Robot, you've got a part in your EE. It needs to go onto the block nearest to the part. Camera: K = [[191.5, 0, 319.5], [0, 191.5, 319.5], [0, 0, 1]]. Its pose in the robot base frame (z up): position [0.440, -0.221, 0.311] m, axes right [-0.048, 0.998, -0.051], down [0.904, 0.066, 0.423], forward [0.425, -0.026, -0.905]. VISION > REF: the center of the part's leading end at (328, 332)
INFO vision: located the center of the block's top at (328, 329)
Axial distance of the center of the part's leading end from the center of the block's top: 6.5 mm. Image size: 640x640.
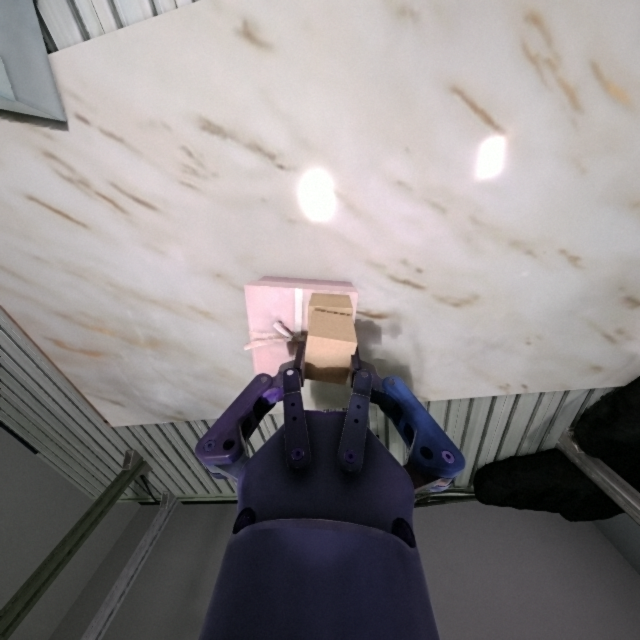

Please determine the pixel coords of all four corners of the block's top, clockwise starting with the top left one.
(307, 305), (353, 308), (348, 350), (306, 347)
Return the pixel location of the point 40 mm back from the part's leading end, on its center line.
(327, 356)
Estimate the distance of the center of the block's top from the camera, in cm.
21.5 cm
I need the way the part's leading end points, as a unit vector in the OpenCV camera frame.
[0.06, -0.48, 0.88]
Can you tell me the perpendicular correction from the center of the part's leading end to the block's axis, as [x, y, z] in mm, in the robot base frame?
[-0.8, 0.1, 0.0]
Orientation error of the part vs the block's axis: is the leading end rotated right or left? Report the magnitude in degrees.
0°
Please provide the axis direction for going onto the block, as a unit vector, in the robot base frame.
[0.00, 0.00, -1.00]
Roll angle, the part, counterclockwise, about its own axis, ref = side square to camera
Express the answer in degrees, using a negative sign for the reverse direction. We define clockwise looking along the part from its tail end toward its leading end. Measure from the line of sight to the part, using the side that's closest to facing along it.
-8
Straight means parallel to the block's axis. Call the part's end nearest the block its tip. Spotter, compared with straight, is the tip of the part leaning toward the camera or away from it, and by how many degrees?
Toward the camera, 4°
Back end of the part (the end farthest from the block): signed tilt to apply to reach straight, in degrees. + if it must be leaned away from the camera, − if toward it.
-4°
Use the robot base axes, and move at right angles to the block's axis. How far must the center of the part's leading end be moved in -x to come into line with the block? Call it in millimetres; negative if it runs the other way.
0.8
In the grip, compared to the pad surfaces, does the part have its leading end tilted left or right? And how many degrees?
0°
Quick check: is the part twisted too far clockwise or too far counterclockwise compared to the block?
clockwise
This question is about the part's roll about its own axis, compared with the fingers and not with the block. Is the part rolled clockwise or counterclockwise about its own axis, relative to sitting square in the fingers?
Clockwise
